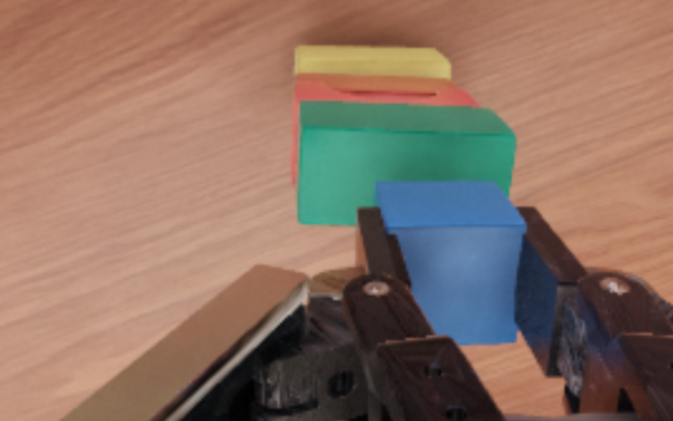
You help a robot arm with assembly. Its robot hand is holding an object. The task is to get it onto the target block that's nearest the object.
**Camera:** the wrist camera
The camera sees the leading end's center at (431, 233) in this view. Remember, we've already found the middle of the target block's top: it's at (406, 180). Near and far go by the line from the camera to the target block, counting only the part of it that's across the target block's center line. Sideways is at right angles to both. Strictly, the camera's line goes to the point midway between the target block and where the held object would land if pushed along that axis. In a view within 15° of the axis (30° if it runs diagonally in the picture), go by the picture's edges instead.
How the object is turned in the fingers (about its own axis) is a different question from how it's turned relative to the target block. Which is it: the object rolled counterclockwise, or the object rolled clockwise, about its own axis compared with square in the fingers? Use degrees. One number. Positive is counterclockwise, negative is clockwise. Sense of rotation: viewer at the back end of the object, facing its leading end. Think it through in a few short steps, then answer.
Across its leading end, its midline runs from (372, 234) to (490, 233)
Square in the fingers, that would run from (372, 234) to (490, 233)
So it's rolled about 0°
Final answer: 0
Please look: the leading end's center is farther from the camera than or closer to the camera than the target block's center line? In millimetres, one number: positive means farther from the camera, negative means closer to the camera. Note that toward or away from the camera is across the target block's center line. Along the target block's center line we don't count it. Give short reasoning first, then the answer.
Leading end at (431, 233), target block at (406, 180)
Gap along the axis ≈ 19.0 mm
Pushed straight on, it lands at (417, 204)
Its miss has a component of 26.6 px farther from the camera
Scale that way ≈ 3.31 px/mm
Offset = 26.6 / 3.31 = 8.0 mm
Final answer: 8.0
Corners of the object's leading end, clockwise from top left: (373, 180), (494, 179), (486, 284), (371, 285)
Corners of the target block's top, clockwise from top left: (300, 126), (519, 133), (505, 230), (296, 226)
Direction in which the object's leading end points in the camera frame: [-0.03, -0.29, 0.96]
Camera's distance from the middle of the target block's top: 19.9 cm
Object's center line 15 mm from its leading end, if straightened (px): (445, 261)
